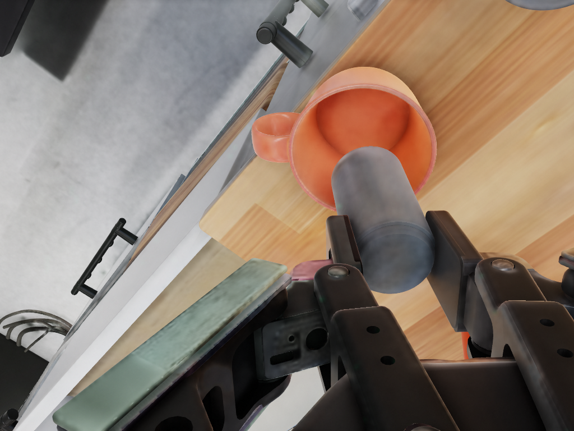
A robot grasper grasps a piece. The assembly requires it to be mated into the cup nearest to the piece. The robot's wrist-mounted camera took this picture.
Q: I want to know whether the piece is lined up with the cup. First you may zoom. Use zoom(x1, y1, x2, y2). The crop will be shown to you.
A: zoom(270, 0, 530, 260)
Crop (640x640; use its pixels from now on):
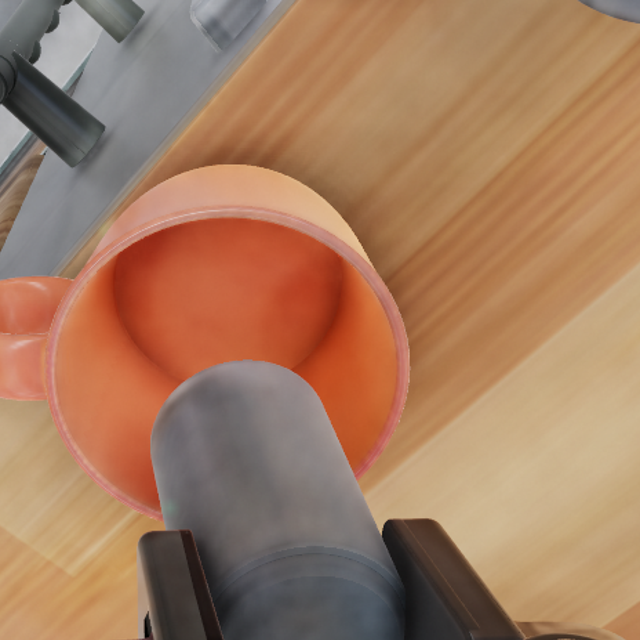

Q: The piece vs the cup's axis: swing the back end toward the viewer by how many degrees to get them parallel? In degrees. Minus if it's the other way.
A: -1

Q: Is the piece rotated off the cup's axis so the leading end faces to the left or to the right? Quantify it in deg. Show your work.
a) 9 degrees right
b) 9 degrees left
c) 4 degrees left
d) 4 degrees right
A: Leading end at [238, 439]
50 mm back along its center line: [298, 628]
If it were straight, that would be at [234, 634]
The difference has a component of 63.6 px to the right
At about 8.04 px/mm, that's 63.6 / 8.04 = 7.9 mm
Its back end leans asin(7.9 / 50) = 9° that way, so its leading end points to the left
So: b

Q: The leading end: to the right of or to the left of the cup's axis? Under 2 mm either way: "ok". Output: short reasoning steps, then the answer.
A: Leading end at [238, 439], cup at [223, 382]
Gap along the axis ≈ 7.4 mm
Pushed straight in, it lands at [238, 417]
Its miss has a component of 16.7 px to the right
Scale that way ≈ 6.23 px/mm
Offset = 16.7 / 6.23 = 2.7 mm
So: right

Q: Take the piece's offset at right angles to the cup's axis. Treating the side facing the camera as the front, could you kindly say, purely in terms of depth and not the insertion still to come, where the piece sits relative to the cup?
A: Behind it
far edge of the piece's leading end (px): [236, 514]
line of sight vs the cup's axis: 27 degrees
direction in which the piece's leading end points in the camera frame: [-0.02, -0.53, 0.84]
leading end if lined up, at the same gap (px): [222, 404]
